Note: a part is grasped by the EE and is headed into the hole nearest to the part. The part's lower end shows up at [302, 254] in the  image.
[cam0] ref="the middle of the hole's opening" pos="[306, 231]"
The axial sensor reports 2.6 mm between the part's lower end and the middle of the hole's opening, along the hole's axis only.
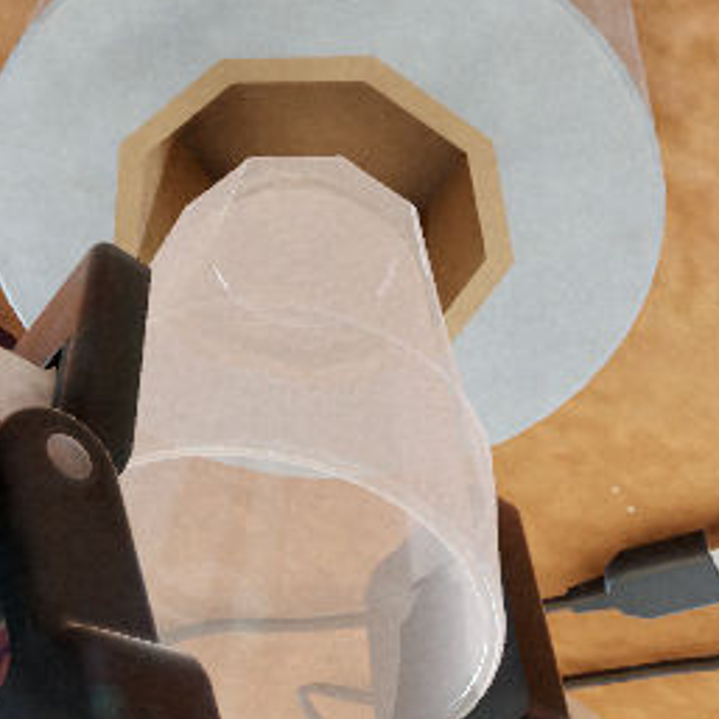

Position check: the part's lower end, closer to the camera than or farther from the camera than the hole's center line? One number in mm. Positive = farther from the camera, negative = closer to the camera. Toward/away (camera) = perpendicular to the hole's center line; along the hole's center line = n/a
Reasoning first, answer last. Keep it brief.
Leading end at [302, 254], hole at [306, 231]
Gap along the axis ≈ 2.6 mm
Pushed straight in, it lands at [304, 243]
Its miss has a component of 11.8 px farther from the camera
Scale that way ≈ 6.11 px/mm
Offset = 11.8 / 6.11 = 1.9 mm
So: 1.9
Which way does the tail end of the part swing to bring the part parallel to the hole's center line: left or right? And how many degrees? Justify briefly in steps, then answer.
Leading end at [302, 254]
50 mm back along its center line: [263, 527]
If it were straight, that would be at [262, 518]
The difference has a component of 2.2 px right
At about 9.3 px/mm, that's 2.2 / 9.3 = 0.2 mm
Its tail end leans asin(0.2 / 50) = 0° that way
So: 0°
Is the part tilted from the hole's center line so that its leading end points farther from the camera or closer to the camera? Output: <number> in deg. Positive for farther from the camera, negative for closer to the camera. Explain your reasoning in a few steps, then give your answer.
Leading end at [302, 254]
50 mm back along its center line: [263, 527]
If it were straight, that would be at [262, 518]
The difference has a component of 8.7 px farther from the camera
At about 6.53 px/mm, that's 8.7 / 6.53 = 1.3 mm
Its tail end leans asin(1.3 / 50) = 1° that way, so its leading end points closer to the camera
So: -1
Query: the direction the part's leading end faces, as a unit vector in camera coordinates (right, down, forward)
[0.17, -0.62, 0.77]
